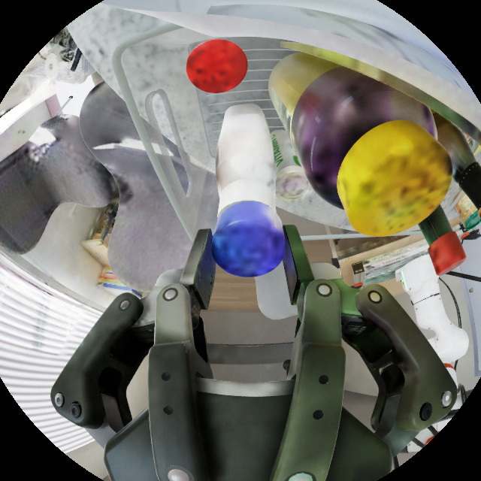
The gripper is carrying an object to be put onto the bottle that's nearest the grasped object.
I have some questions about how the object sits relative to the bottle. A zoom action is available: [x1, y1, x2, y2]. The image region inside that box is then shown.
[180, 170, 290, 280]
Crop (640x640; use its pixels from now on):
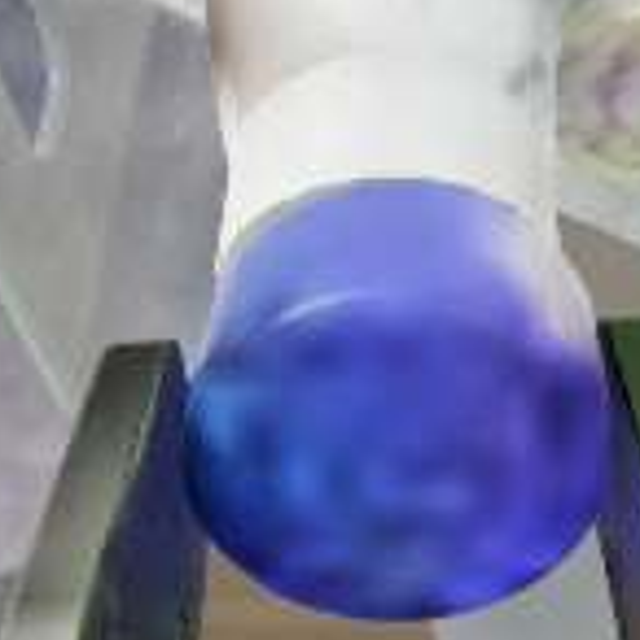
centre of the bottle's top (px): (390, 303)
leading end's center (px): (400, 363)
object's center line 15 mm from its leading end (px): (398, 467)
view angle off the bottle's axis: 52 degrees
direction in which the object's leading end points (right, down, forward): [0.05, -0.64, 0.77]
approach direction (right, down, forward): [0.00, -0.85, 0.53]
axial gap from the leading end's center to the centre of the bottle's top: 7 mm
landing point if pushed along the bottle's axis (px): (398, 305)
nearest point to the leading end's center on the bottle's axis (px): (392, 360)
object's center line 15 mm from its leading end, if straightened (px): (404, 499)

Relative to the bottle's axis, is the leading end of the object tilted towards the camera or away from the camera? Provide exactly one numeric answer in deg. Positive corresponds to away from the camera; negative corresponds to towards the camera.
18

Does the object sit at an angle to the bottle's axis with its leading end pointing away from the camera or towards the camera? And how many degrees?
away, 18 degrees

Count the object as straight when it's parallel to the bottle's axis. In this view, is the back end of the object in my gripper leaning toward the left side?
Yes

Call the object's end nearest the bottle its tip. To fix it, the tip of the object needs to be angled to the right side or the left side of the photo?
It needs to be angled to the left side.
